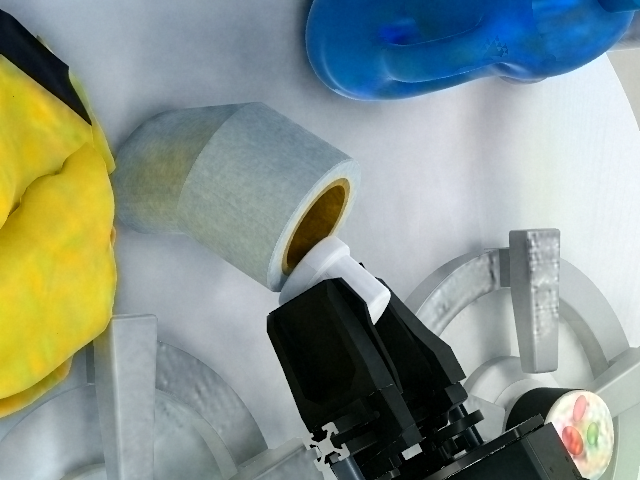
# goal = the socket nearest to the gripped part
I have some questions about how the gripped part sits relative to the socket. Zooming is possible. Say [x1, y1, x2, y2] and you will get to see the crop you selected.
[220, 150, 460, 390]
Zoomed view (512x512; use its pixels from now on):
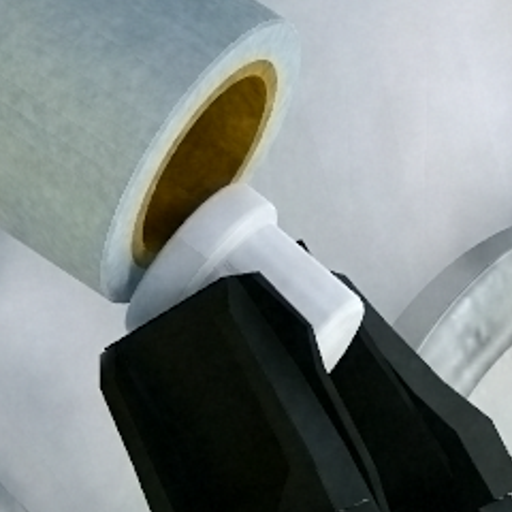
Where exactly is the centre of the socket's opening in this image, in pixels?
(205, 164)
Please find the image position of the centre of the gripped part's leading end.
(184, 256)
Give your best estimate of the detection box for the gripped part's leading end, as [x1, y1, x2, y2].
[122, 180, 245, 332]
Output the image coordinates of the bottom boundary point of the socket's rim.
(148, 251)
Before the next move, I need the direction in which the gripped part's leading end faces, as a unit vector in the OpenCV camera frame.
[-0.76, -0.60, 0.25]
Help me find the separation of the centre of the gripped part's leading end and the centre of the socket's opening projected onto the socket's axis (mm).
2 mm
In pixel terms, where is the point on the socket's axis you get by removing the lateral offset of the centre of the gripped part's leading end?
(216, 172)
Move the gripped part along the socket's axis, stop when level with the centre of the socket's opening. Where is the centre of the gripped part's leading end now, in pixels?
(172, 248)
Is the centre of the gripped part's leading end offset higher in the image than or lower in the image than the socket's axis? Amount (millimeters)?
lower, 12 mm
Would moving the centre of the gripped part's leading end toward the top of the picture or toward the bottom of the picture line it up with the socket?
up
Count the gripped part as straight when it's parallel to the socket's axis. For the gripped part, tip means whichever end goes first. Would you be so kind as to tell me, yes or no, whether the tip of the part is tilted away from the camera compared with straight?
No
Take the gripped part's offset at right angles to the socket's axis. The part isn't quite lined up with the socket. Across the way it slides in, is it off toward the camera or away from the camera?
away
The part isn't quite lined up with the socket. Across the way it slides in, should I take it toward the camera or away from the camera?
toward
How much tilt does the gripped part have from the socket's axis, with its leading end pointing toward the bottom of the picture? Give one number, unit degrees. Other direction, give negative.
-5
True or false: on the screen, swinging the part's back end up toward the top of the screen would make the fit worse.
False
